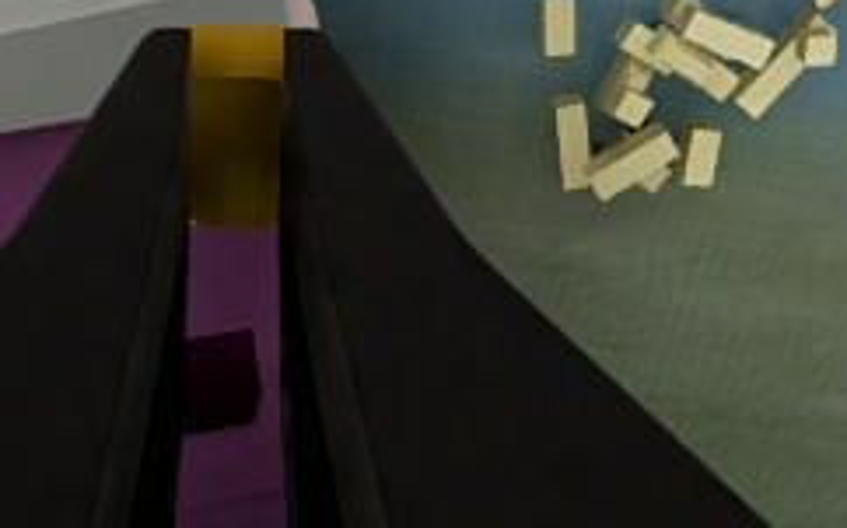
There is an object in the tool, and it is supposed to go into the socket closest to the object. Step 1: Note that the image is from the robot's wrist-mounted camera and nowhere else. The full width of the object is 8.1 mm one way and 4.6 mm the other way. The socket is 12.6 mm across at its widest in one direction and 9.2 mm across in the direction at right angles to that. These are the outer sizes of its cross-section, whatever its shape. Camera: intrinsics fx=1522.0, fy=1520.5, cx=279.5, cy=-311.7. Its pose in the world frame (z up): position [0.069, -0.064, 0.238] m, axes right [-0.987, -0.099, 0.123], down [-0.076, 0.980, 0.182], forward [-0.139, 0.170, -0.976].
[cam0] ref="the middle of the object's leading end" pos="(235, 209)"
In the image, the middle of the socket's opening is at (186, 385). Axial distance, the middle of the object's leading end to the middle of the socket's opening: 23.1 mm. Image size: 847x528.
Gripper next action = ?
Swing the object's tail end 6° left, pivoting on its leading end. Twist it 8° counterclockwise, as seen from its tail end. Shift the object 6.0 mm left and 3.0 mm away from the camera. Then guide it straight in.
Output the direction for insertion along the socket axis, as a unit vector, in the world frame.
[-0.21, 0.93, -0.31]
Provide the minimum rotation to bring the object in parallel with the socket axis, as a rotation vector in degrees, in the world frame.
[0, 2, 6]
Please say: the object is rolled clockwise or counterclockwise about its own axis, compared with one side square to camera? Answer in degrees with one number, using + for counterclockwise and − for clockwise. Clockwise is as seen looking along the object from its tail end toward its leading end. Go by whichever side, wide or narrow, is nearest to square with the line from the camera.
-1
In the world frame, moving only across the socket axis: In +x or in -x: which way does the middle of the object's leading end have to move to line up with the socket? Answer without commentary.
+x
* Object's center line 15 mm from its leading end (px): (237, 59)
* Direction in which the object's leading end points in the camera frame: [-0.03, 0.88, 0.48]
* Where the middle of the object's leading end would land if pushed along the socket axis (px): (260, 402)
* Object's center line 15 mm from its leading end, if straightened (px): (215, 62)
